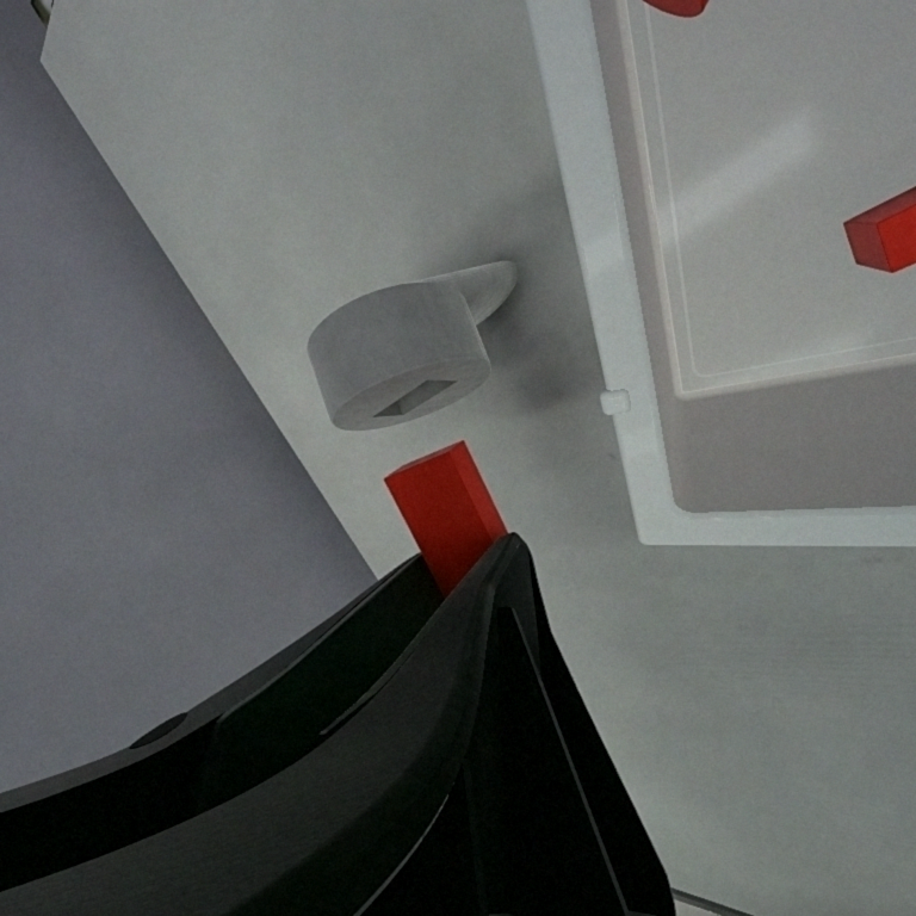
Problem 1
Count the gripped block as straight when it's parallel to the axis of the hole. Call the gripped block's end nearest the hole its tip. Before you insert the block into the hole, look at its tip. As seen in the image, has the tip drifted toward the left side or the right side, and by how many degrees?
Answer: The left side, 6.3 degrees

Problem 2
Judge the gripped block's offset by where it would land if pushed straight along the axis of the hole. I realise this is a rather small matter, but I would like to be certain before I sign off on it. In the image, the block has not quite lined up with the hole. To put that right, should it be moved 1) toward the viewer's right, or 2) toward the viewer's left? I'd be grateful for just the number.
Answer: 1

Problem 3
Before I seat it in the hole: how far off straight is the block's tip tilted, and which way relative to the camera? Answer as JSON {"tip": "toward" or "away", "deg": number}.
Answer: {"tip": "toward", "deg": 13.8}
